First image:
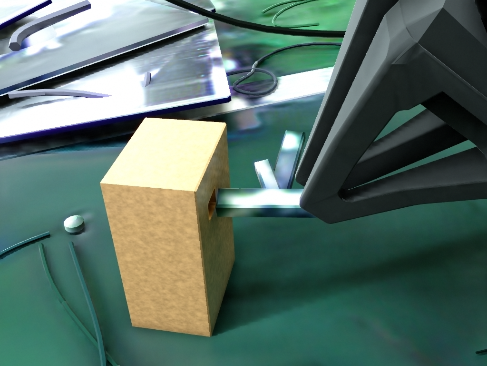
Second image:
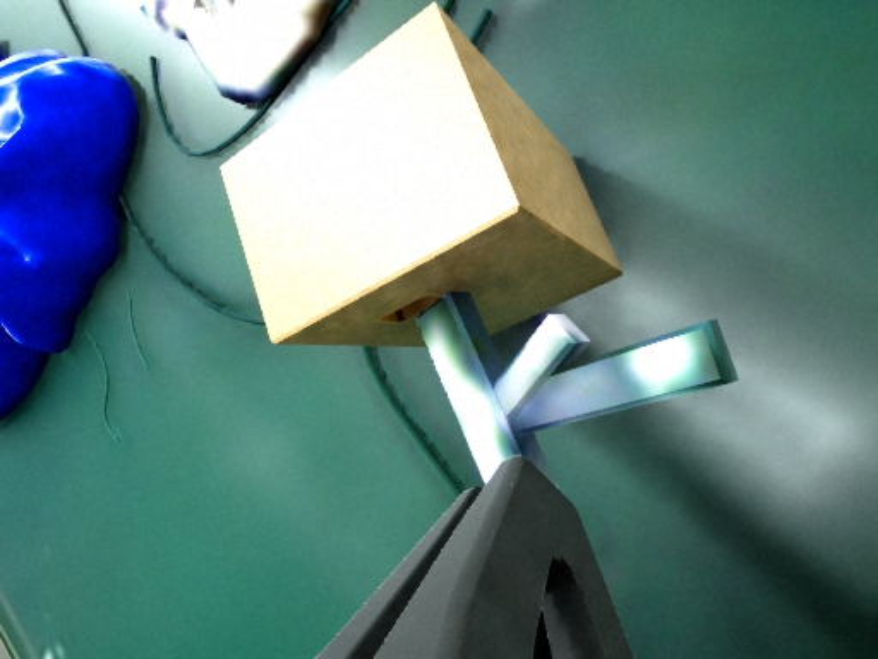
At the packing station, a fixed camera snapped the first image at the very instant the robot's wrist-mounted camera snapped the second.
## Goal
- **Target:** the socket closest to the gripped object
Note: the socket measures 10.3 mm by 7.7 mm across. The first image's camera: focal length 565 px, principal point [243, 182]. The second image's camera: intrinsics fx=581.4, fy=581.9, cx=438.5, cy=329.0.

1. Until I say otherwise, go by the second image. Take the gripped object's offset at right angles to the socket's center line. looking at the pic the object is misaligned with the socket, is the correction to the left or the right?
to the left

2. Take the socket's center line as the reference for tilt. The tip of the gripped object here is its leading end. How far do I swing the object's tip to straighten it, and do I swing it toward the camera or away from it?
2°, toward the camera
